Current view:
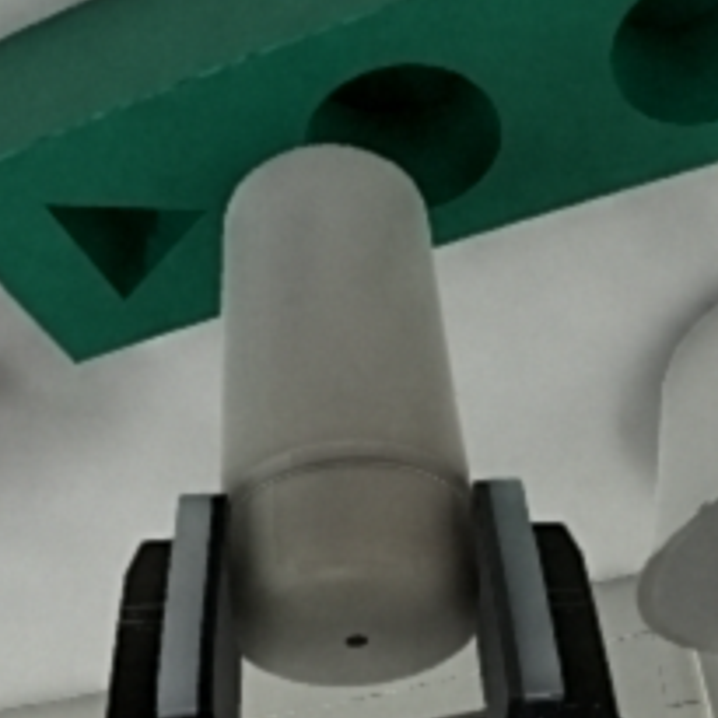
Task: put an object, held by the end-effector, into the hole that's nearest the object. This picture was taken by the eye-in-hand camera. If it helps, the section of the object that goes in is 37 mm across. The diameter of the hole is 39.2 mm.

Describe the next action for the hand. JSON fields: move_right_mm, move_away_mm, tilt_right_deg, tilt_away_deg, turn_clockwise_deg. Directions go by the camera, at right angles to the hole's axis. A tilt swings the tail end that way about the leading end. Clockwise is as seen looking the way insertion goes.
{"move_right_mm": 16.5, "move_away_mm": 1.8, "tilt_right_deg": 0, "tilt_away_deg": 4, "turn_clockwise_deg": 0}
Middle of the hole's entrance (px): (403, 142)
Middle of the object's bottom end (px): (325, 218)
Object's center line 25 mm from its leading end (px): (331, 315)
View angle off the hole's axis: 41°
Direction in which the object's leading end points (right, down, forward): [-0.06, -0.76, 0.65]
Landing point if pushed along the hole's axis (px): (319, 146)
